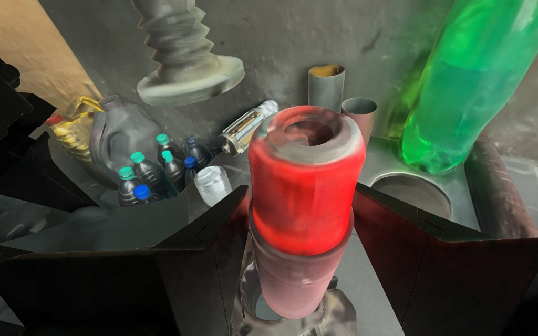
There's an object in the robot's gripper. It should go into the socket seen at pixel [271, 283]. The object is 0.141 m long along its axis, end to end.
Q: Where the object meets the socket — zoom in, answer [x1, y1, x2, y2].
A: [140, 26, 450, 336]
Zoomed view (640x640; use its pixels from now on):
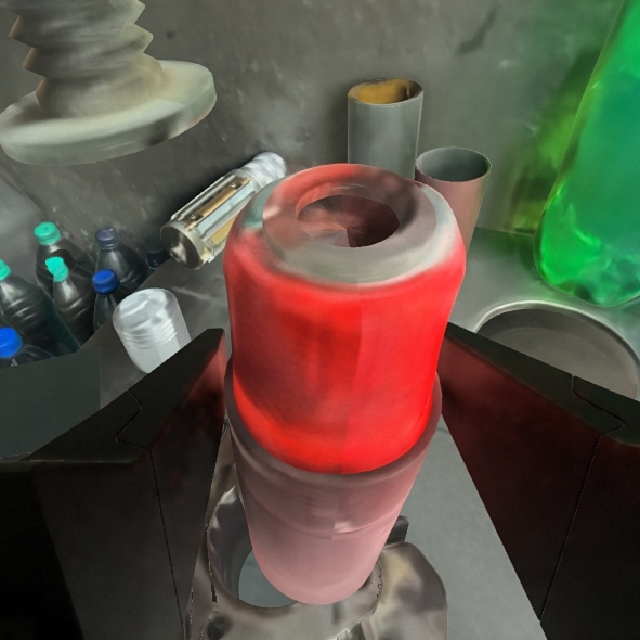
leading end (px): x=313, y=530
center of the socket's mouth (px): x=271, y=532
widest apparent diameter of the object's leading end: 138 px
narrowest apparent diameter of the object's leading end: 125 px
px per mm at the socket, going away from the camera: 2.8
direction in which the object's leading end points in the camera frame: [0.03, 0.71, 0.71]
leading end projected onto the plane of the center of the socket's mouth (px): x=314, y=534
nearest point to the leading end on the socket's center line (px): x=270, y=528

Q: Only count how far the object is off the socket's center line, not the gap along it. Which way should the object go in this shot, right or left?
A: It should go left.

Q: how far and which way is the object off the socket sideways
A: 15.5 mm right

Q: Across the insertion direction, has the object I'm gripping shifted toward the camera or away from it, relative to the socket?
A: It has shifted toward the camera.

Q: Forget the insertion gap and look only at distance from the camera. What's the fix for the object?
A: Move it away from the camera.

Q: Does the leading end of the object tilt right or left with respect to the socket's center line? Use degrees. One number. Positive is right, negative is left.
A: -5

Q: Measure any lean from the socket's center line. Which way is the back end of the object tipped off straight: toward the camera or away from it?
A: The back end is tipped toward the camera.
